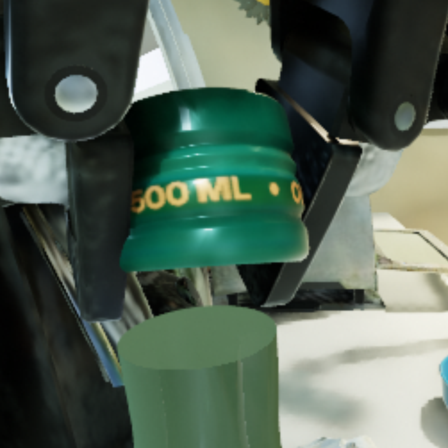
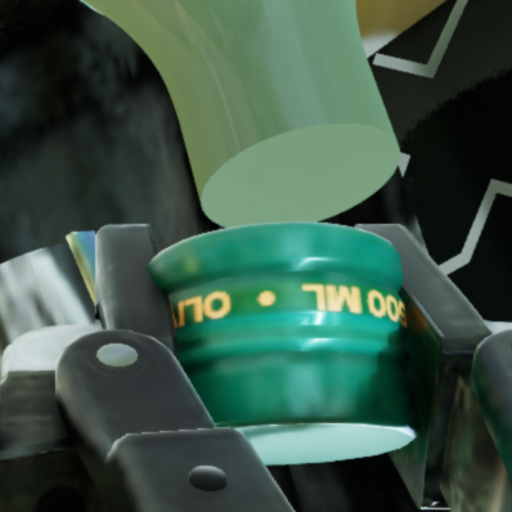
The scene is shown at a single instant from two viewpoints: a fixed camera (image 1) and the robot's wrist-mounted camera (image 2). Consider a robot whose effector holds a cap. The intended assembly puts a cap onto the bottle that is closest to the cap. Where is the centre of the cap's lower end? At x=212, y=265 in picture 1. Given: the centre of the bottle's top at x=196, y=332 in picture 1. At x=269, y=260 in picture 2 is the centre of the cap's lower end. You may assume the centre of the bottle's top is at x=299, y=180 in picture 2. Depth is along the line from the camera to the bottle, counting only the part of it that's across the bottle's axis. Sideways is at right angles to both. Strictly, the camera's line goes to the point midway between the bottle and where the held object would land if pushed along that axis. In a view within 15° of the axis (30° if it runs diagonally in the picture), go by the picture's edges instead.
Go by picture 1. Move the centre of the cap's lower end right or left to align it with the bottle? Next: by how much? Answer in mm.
4.2 mm left
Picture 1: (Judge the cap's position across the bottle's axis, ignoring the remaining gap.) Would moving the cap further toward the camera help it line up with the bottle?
Yes
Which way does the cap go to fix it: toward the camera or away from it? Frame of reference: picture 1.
Toward the camera, 4.9 mm.
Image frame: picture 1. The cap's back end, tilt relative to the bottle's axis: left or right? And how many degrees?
4° right
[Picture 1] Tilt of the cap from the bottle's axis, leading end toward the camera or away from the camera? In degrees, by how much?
12° toward
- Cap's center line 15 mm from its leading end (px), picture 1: x=199, y=170
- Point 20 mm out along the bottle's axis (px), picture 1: x=171, y=201
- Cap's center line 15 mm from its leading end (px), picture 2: x=278, y=378
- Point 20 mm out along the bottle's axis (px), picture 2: x=344, y=323
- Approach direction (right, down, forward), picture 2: [-0.15, -0.86, 0.48]
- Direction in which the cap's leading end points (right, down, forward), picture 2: [-0.01, -0.94, 0.33]
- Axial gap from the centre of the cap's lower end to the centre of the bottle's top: 8.9 mm
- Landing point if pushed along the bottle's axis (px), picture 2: x=251, y=199
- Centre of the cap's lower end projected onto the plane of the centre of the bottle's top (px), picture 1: x=220, y=318
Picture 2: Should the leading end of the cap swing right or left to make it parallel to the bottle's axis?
Left
